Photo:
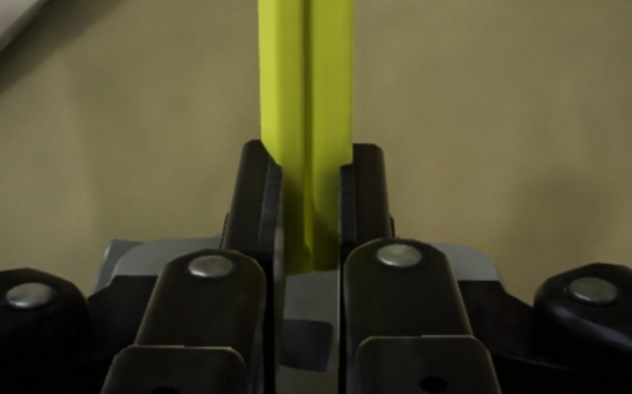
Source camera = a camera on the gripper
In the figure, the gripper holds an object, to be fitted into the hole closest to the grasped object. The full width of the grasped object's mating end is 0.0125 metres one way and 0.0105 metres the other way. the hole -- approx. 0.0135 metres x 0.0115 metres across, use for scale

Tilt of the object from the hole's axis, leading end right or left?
Right
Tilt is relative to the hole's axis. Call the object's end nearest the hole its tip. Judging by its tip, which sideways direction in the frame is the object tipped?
Right
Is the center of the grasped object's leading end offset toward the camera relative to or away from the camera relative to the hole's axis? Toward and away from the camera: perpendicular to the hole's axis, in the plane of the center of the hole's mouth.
Away
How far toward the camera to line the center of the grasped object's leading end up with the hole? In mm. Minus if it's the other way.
0.8
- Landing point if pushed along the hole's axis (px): (294, 339)
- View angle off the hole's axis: 56.2 degrees
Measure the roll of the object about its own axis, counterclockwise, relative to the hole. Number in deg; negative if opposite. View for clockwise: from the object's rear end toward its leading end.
16.9
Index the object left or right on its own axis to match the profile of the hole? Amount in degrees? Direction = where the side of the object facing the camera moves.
16.9 degrees left
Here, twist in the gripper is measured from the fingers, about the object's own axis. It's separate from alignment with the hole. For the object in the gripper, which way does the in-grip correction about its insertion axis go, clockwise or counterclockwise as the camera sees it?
clockwise
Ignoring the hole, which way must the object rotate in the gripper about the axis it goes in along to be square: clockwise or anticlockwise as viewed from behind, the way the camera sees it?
clockwise
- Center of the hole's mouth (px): (296, 342)
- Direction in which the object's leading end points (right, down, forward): [0.01, 0.91, 0.42]
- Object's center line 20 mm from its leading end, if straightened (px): (322, 137)
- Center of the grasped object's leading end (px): (305, 261)
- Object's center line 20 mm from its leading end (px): (304, 136)
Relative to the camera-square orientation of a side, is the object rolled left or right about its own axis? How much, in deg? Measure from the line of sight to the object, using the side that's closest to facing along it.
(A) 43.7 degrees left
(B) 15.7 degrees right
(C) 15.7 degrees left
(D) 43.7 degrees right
B
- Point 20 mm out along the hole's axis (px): (312, 227)
